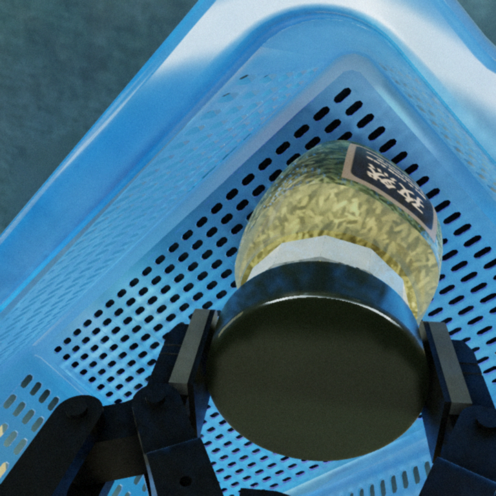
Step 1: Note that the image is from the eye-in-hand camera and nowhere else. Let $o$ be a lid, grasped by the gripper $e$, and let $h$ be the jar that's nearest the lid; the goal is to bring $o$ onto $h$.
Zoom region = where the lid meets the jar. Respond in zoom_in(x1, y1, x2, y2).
zoom_in(180, 190, 480, 490)
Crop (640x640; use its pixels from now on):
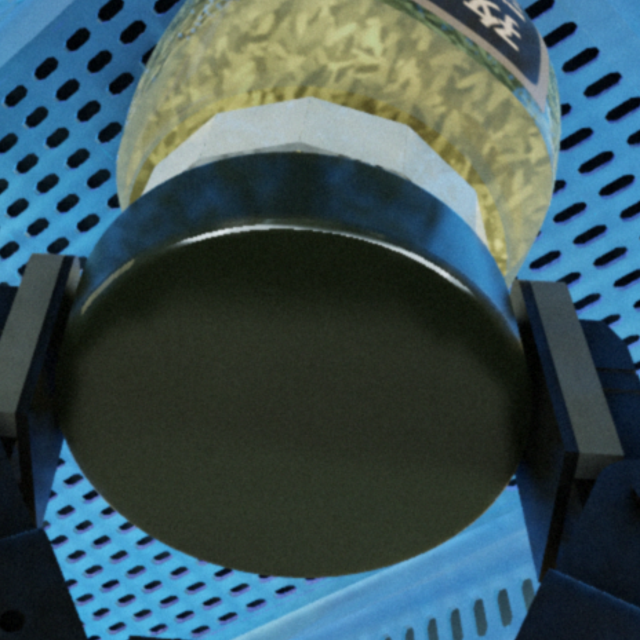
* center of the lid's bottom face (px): (288, 335)
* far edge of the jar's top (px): (268, 442)
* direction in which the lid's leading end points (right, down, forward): [0.12, -0.48, 0.87]
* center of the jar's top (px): (297, 306)

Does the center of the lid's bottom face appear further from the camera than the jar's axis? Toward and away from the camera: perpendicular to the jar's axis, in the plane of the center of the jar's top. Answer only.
yes
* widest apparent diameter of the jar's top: 378 px
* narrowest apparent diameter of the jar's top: 296 px
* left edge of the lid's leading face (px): (75, 301)
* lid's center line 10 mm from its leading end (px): (287, 380)
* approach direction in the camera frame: [0.24, -0.47, 0.85]
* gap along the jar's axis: 6.3 mm
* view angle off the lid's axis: 39.0 degrees
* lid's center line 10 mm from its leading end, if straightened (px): (279, 379)

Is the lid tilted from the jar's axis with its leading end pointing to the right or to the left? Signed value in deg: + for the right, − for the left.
-7.0

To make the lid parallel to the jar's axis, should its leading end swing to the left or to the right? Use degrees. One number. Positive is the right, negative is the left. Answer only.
7.0
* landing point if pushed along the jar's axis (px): (294, 309)
